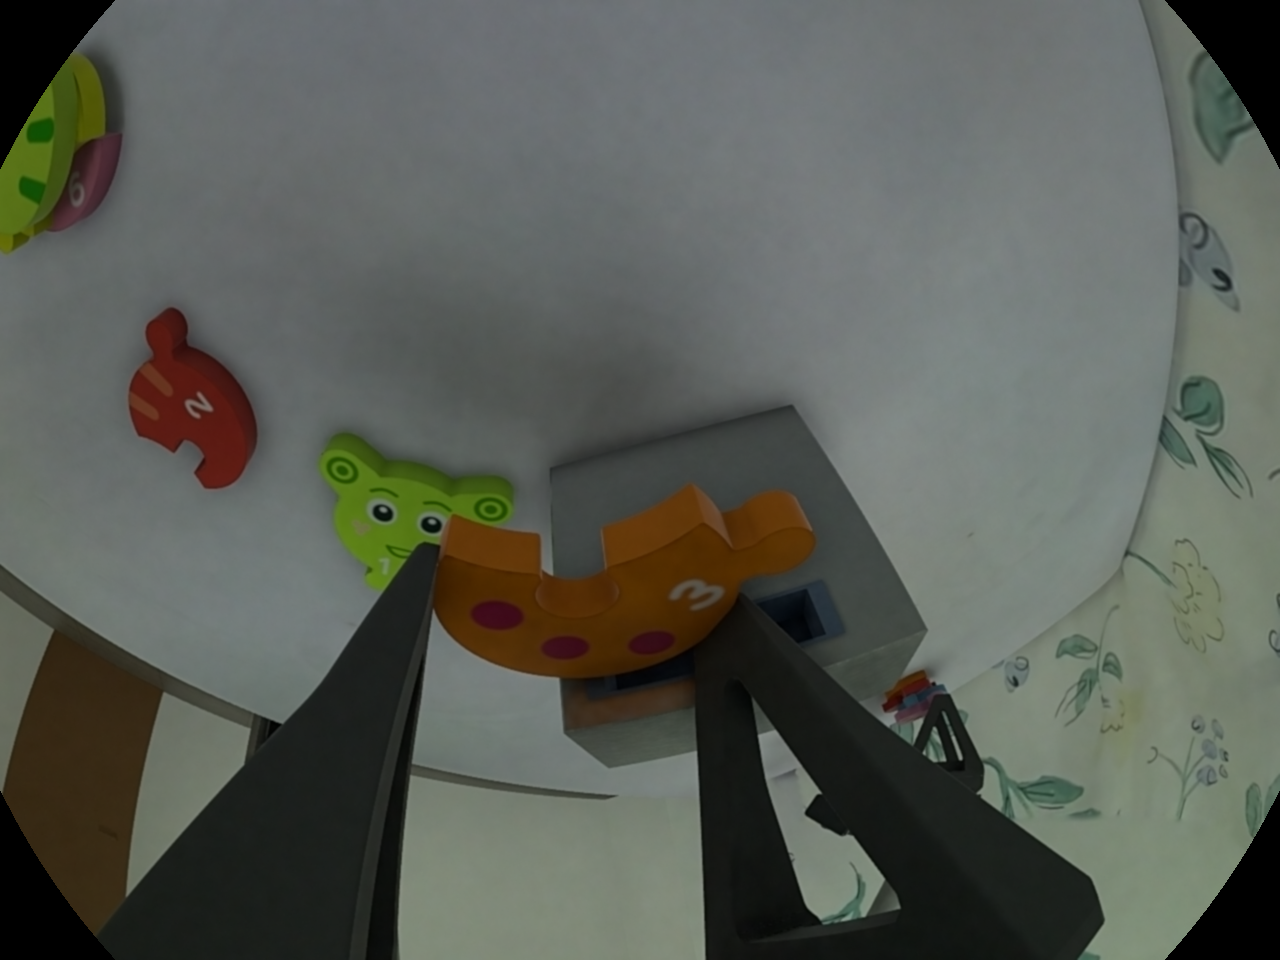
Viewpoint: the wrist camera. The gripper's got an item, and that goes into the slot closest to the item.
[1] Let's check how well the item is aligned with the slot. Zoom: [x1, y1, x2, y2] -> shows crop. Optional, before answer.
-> [390, 310, 1030, 950]
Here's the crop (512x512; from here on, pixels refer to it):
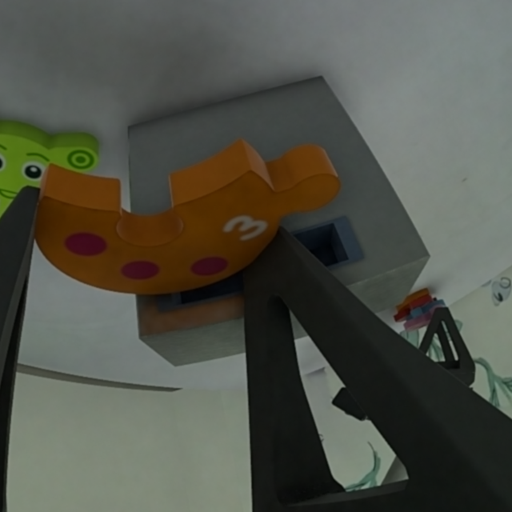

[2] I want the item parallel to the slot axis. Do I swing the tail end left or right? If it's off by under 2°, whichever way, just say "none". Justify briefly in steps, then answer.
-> Leading end at (188, 275)
30 mm back along its center line: (147, 208)
If it were straight, that would be at (152, 209)
The difference has a component of 3.7 px left
At about 5.14 px/mm, that's 3.7 / 5.14 = 0.7 mm
Its tail end leans asin(0.7 / 30) = 1° that way, so its leading end points right
=> none

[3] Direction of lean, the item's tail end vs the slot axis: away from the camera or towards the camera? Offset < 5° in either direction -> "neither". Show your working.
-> If it were straight, the item would be seen about 29° from end-on
It's seen about 30° from end-on
Its tail end leans 30 - 29 = 1° away from the camera, so its leading end points towards the camera
=> neither

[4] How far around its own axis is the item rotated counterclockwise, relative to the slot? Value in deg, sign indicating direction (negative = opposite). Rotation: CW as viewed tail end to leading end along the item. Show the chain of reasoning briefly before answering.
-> Across its leading end, its midline runs from (156, 282) to (220, 268)
Matched to the slot, that would run from (156, 283) to (220, 267)
So it's rolled about 0°
=> 0
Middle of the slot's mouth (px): (256, 265)
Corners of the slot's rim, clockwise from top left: (167, 266), (333, 222), (349, 259), (172, 306)
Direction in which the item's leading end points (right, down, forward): [0.24, 0.70, 0.67]
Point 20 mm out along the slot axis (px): (248, 224)
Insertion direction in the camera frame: [0.21, 0.70, 0.68]
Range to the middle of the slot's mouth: 10.1 cm
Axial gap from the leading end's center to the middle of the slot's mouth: 2.2 mm
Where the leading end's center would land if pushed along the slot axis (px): (190, 279)
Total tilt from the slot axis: 2°
